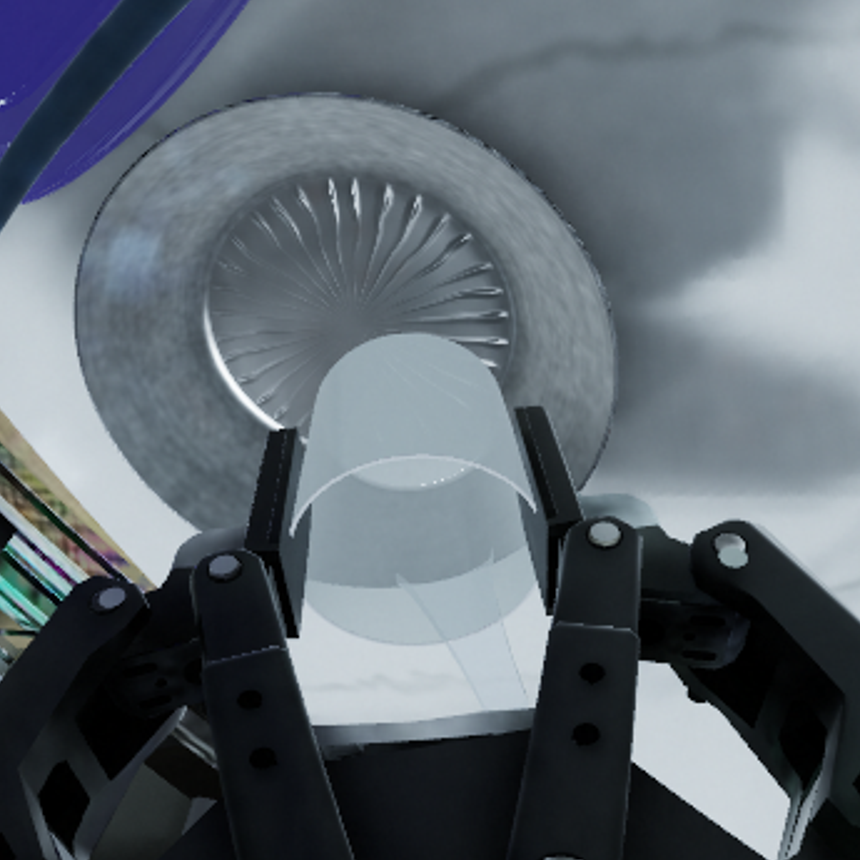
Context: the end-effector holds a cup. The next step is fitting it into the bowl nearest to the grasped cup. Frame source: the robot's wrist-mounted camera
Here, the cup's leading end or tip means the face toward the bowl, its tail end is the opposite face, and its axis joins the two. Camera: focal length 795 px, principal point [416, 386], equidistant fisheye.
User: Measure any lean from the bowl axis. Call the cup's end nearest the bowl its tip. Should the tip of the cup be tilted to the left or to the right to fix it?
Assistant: The tip should be tilted to the right.

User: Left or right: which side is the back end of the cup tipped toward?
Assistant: Right

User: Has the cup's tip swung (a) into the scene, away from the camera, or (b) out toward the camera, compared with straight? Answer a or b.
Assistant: a

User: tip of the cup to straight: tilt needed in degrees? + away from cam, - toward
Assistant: -4°

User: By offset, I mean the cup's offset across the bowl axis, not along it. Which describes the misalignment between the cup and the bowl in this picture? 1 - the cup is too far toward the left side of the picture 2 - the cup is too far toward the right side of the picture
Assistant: 2

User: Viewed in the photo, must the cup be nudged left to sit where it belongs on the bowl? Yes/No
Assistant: Yes

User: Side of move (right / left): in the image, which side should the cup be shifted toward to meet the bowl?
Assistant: Left
